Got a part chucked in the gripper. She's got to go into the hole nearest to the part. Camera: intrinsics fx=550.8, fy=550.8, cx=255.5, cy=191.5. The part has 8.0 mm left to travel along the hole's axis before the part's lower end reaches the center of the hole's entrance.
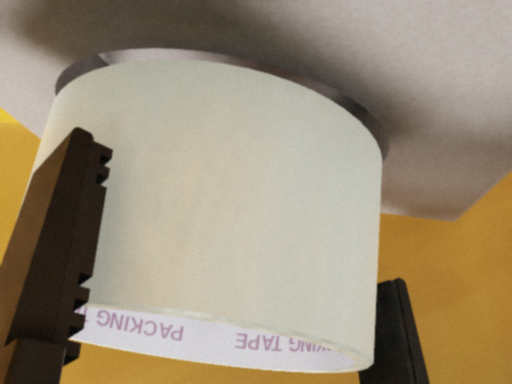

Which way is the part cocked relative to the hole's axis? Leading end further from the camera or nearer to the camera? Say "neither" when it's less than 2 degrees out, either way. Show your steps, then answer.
Leading end at [217, 156]
30 mm back along its center line: [198, 267]
If it were straight, that would be at [196, 270]
The difference has a component of 1.8 px nearer to the camera
At about 0.46 px/mm, that's 1.8 / 0.46 = 3.9 mm
Its tail end leans asin(3.9 / 30) = 7° that way, so its leading end points further from the camera
=> Further
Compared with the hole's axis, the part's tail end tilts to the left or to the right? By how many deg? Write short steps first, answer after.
Leading end at [217, 156]
30 mm back along its center line: [198, 267]
If it were straight, that would be at [196, 270]
The difference has a component of 1.5 px to the right
At about 4.12 px/mm, that's 1.5 / 4.12 = 0.4 mm
Its tail end leans asin(0.4 / 30) = 1° that way, so its leading end points to the left
=> Right, 1 degree
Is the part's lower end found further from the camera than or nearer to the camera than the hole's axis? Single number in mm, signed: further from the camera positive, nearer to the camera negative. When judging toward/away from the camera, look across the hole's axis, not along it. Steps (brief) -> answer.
Leading end at [217, 156], hole at [223, 135]
Gap along the axis ≈ 8.0 mm
Pushed straight in, it lands at [222, 128]
Its miss has a component of 6.7 px nearer to the camera
Scale that way ≈ 1.32 px/mm
Offset = 6.7 / 1.32 = 5.1 mm
=> -5.1
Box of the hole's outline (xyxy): [56, 48, 389, 186]
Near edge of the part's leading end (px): [233, 63]
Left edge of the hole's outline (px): [59, 104]
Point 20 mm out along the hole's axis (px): [210, 205]
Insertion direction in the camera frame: [0.15, -0.95, 0.26]
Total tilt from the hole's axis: 7 degrees
